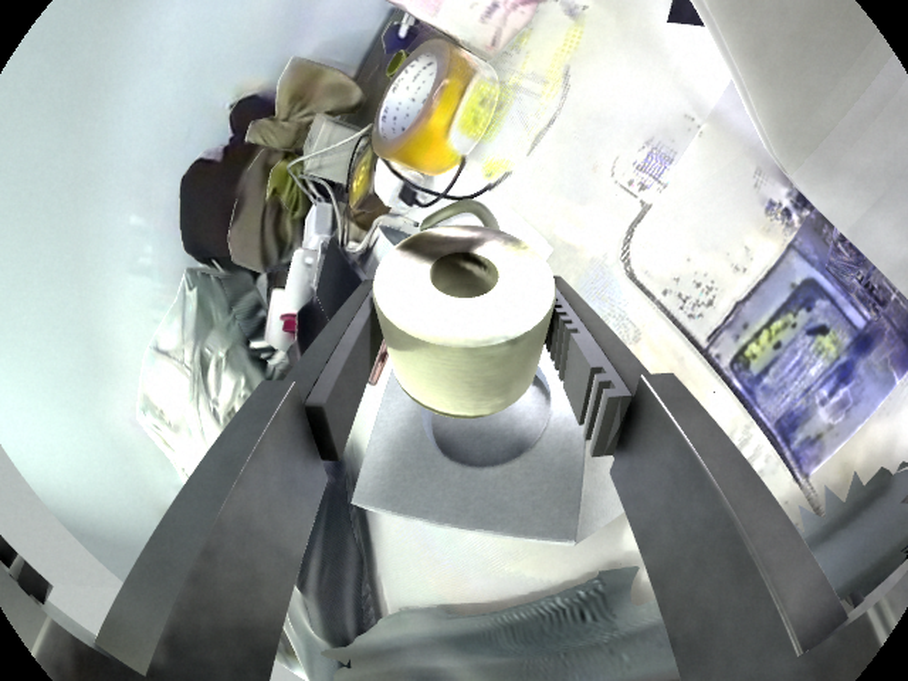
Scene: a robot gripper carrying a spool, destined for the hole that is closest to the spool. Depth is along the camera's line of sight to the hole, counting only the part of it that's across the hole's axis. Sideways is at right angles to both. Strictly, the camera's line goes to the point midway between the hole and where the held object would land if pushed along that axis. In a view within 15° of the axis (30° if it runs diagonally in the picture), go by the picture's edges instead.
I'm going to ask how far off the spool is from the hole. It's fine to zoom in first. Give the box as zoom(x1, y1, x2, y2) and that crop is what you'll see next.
zoom(330, 250, 610, 530)
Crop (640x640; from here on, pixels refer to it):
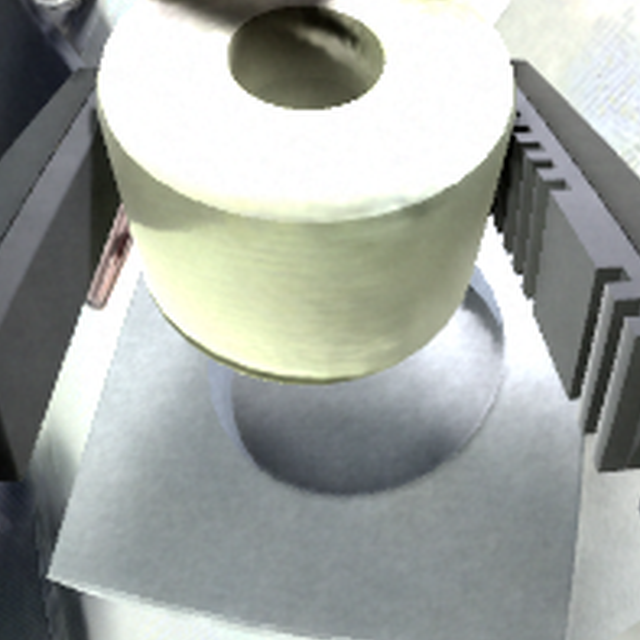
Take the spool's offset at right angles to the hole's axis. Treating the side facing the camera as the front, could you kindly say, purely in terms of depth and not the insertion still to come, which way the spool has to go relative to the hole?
Toward the front
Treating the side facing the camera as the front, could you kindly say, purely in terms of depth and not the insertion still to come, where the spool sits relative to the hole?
Behind it
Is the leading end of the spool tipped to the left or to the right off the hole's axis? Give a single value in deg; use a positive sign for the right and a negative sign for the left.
-15
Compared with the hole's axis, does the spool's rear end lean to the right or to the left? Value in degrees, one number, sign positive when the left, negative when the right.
-15
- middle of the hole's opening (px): [351, 347]
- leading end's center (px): [307, 237]
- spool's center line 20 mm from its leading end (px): [307, 125]
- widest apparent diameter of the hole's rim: 302 px
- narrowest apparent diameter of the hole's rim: 269 px
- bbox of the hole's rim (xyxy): [209, 218, 505, 496]
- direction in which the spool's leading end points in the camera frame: [0.02, 0.63, 0.78]
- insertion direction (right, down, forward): [0.28, 0.56, 0.78]
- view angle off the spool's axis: 37°
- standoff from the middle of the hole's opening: 26.8 mm
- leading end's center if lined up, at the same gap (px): [304, 257]
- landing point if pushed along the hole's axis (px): [353, 330]
